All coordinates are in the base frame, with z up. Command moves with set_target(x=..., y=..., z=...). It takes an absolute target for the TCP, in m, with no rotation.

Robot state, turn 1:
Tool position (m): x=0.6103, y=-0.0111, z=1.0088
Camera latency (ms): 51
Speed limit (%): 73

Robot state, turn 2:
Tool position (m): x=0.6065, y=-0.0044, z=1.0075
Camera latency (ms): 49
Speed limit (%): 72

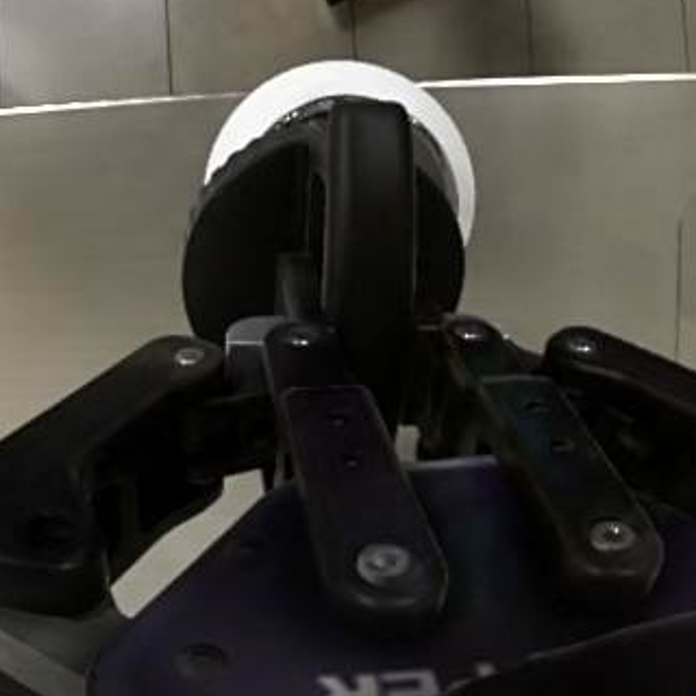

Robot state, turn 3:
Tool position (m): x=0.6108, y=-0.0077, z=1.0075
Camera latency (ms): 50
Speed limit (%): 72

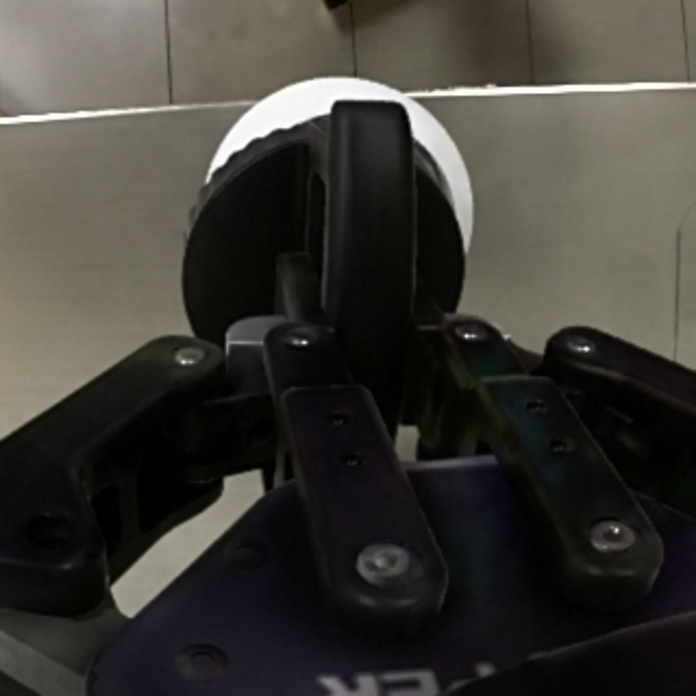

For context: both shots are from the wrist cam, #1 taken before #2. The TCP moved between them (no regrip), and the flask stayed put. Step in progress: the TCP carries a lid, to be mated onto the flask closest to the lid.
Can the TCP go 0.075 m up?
set_target(x=0.6108, y=-0.0077, z=1.0825)
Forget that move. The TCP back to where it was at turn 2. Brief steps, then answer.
Now at x=0.6108, y=-0.0077, z=1.0075
Move by x=-0.0043, y=0.0033, z=0.0000
x: 0.6108 - 0.0043 = 0.6065
y: -0.0077 + 0.0033 = -0.0044
z: 1.0075 + 0.0000 = 1.0075
Answer: set_target(x=0.6065, y=-0.0044, z=1.0075)
